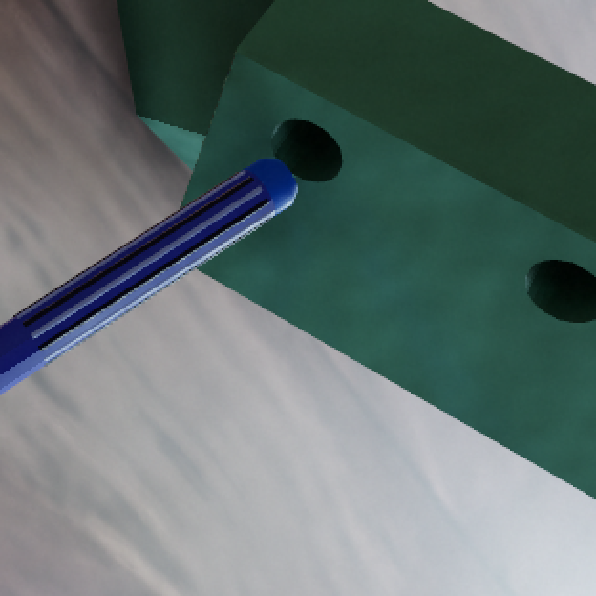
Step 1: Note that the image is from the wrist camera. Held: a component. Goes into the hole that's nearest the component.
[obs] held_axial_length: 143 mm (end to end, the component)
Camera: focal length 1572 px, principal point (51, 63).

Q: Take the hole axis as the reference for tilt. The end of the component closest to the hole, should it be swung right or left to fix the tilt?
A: It should be swung left.

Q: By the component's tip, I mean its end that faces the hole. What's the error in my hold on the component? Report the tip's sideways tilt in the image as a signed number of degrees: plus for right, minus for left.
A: 21°

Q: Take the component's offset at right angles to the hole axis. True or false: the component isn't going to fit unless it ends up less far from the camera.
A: True

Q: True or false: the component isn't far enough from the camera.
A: False

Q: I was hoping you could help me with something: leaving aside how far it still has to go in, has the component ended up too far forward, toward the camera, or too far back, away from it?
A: back

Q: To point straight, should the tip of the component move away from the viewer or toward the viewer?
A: away

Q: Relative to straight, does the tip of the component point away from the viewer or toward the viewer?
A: toward
